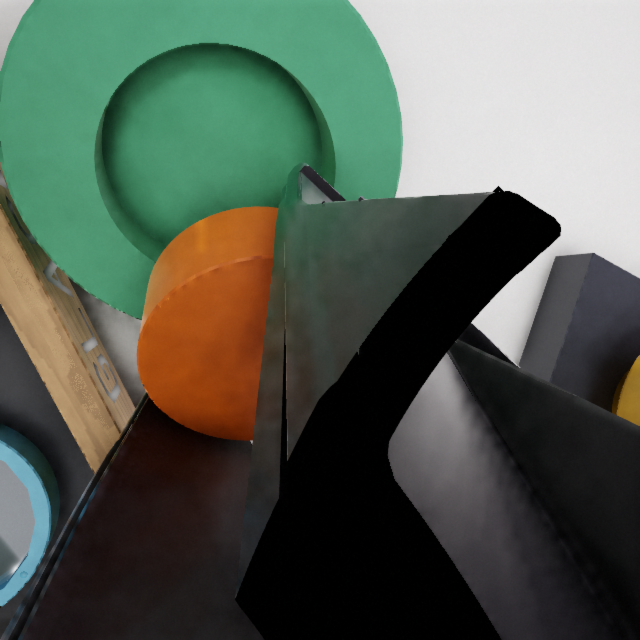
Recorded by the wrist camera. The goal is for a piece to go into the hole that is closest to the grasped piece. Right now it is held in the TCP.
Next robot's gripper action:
Swing the piece's rear end 4 deg right, pivoting on its leading end. Shift the piece 19.3 mm closer to the camera. Then guide it straight in.
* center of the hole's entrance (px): [223, 178]
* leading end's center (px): [258, 304]
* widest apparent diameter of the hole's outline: 245 px
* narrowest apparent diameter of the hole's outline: 232 px
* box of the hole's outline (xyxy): [95, 44, 335, 280]
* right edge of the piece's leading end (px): [359, 281]
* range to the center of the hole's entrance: 7.9 cm
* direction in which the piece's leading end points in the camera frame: [-0.19, -0.61, 0.77]
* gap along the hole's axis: 8.9 mm
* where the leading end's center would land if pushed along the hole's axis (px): [251, 278]
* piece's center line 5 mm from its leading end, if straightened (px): [262, 320]
